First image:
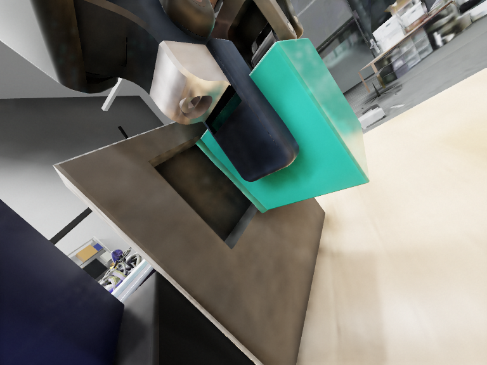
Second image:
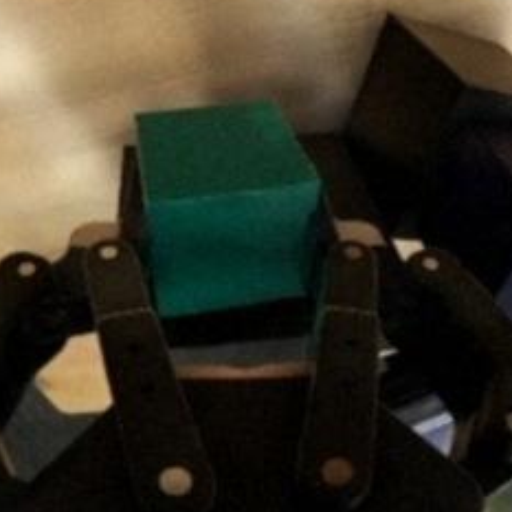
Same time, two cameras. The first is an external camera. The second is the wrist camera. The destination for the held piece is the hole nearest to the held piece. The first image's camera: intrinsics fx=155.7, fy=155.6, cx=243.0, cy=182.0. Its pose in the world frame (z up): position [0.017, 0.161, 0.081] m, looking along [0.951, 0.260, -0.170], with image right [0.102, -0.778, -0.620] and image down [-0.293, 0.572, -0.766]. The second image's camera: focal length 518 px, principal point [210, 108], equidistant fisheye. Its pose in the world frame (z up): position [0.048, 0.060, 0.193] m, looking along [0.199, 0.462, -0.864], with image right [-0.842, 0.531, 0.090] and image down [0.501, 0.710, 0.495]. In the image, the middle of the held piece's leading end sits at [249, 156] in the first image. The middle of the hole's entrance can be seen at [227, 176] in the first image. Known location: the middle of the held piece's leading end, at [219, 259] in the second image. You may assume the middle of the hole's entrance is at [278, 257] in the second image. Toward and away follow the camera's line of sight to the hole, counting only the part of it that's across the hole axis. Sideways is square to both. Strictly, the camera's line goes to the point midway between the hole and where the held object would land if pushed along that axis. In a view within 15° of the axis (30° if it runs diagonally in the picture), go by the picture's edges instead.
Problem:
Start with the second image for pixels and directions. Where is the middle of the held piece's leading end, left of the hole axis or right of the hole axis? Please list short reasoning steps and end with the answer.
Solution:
Leading end at [219, 259], hole at [278, 257]
Gap along the axis ≈ 1.7 mm
Pushed straight in, it lands at [220, 262]
Its miss has a component of 58.7 px left
Scale that way ≈ 2.99 px/mm
Offset = 58.7 / 2.99 = 19.6 mm
Answer: left

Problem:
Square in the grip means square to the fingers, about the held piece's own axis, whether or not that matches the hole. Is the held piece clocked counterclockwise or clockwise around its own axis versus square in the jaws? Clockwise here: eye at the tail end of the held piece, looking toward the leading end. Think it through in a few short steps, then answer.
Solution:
Across its leading end, its midline runs from [151, 268] to [285, 248]
Square in the fingers, that would run from [151, 260] to [288, 256]
So it's rolled about 9° counterclockwise
Answer: counterclockwise

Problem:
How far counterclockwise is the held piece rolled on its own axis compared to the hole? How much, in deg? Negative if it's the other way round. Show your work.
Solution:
Across its leading end, its midline runs from [151, 268] to [285, 248]
Matched to the hole, that would run from [151, 263] to [287, 253]
So it's rolled about 6° counterclockwise
Answer: 6

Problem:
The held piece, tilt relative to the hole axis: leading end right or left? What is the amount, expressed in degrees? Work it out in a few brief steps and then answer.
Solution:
Leading end at [219, 259]
30 mm back along its center line: [220, 188]
If it were straight, that would be at [219, 188]
The difference has a component of 1.0 px right
At about 3.39 px/mm, that's 1.0 / 3.39 = 0.3 mm
Its tail end leans asin(0.3 / 30) = 1° that way, so its leading end points left
Answer: left, 1°

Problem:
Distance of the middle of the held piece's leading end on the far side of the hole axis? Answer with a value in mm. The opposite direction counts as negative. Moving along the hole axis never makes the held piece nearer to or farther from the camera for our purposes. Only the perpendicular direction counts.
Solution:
-3.2

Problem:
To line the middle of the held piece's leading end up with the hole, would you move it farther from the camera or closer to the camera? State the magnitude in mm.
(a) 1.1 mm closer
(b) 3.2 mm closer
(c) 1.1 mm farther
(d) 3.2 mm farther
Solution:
d
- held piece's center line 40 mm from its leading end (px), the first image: [318, 108]
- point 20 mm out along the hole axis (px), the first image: [255, 157]
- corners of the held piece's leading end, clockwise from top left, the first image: [193, 145], [241, 111], [284, 163], [260, 214]
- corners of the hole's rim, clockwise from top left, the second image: [203, 218], [328, 207], [365, 300], [215, 318]
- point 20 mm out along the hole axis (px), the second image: [283, 213]
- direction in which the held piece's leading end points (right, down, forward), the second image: [0.01, 0.87, 0.49]
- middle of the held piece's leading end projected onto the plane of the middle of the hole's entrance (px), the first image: [247, 158]
